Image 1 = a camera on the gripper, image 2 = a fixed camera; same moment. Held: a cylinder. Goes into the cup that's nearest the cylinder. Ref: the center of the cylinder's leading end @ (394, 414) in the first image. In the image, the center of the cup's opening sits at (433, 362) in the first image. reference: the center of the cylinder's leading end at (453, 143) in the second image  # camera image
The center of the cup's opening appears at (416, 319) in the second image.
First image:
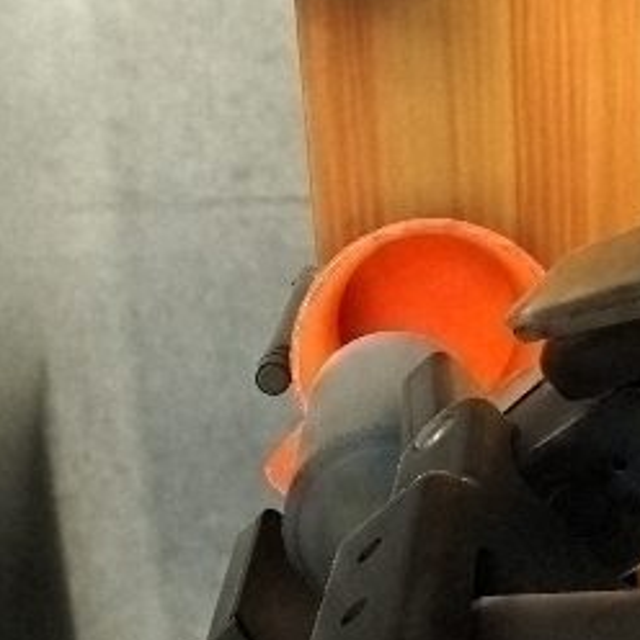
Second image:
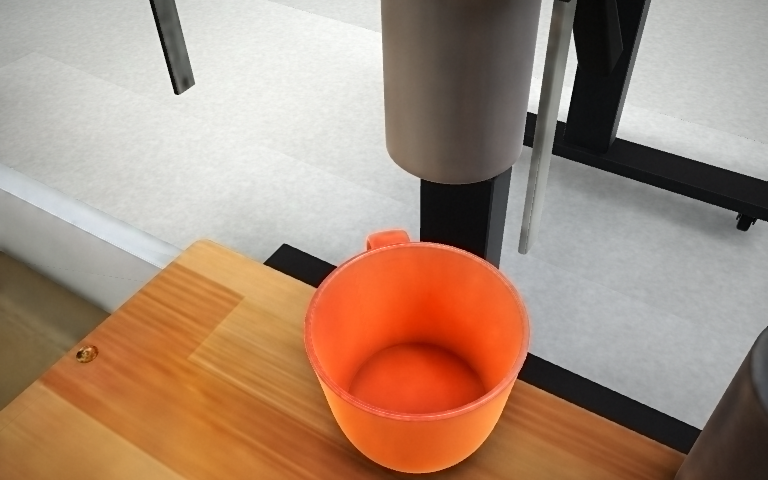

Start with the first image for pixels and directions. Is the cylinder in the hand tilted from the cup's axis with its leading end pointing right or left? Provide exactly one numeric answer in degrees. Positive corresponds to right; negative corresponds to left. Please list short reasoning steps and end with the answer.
Leading end at (394, 414)
30 mm back along its center line: (393, 472)
If it were straight, that would be at (395, 471)
The difference has a component of 2.0 px left
At about 7.03 px/mm, that's 2.0 / 7.03 = 0.3 mm
Its rear end leans asin(0.3 / 30) = 1° that way, so its leading end points right
Final answer: 1

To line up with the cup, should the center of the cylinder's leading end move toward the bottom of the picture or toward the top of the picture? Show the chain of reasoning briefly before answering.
Leading end at (394, 414), cup at (433, 362)
Gap along the axis ≈ 52.2 mm
Pushed straight in, it lands at (392, 344)
Its miss has a component of 19.2 px toward the top of the picture
Scale that way ≈ 4.79 px/mm
Offset = 19.2 / 4.79 = 4.0 mm
Final answer: Down

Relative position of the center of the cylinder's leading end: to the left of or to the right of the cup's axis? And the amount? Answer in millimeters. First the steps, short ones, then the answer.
Leading end at (394, 414), cup at (433, 362)
Gap along the axis ≈ 52.2 mm
Pushed straight in, it lands at (392, 344)
Its miss has a component of 40.8 px left
Scale that way ≈ 4.92 px/mm
Offset = 40.8 / 4.92 = 8.3 mm
Final answer: 8.3 mm left

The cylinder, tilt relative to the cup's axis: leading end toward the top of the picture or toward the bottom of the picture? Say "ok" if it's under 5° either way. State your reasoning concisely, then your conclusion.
Leading end at (394, 414)
30 mm back along its center line: (393, 472)
If it were straight, that would be at (395, 471)
The difference has a component of 1.4 px toward the bottom of the picture
At about 6.63 px/mm, that's 1.4 / 6.63 = 0.2 mm
Its rear end leans asin(0.2 / 30) = 0° that way
Final answer: ok
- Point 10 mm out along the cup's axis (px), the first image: (435, 374)
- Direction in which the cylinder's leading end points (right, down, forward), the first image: [-0.06, -0.34, 0.94]
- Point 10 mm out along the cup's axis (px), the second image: (416, 294)
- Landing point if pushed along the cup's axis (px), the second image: (445, 304)
